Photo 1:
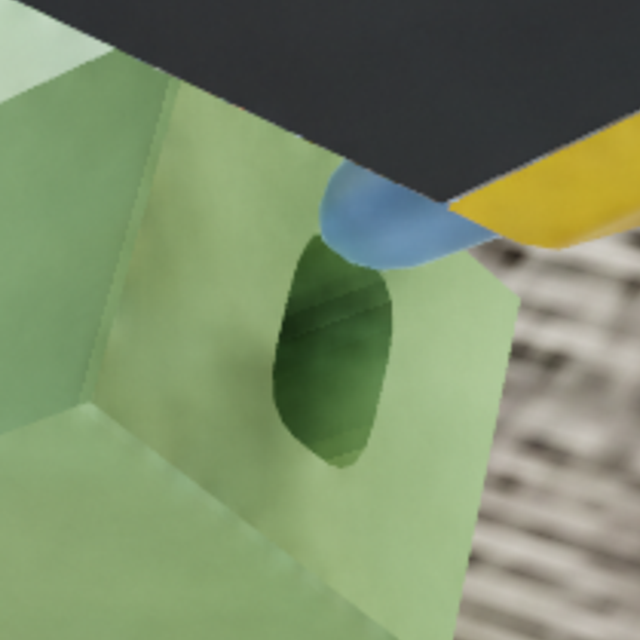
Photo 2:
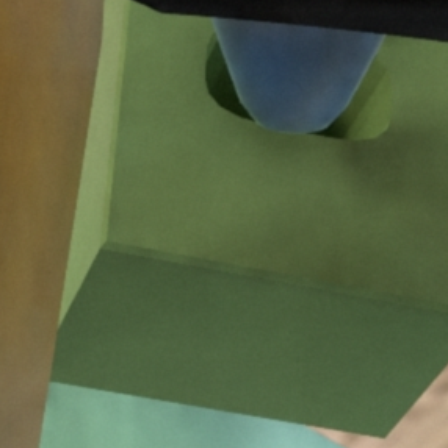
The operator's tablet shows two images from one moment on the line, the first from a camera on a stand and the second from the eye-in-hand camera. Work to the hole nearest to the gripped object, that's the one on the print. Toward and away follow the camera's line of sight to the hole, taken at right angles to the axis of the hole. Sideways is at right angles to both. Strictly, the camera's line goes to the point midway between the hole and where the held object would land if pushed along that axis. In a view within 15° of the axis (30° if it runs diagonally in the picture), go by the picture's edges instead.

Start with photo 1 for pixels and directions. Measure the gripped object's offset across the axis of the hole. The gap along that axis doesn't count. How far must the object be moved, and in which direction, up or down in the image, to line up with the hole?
6 mm down
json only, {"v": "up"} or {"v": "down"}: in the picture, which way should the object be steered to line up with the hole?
{"v": "down"}
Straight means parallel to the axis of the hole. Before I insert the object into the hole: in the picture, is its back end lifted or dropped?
Lifted
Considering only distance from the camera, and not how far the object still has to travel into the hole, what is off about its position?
It is too close to the camera
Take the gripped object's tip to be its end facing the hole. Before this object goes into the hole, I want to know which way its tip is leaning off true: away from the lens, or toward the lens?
Toward the lens
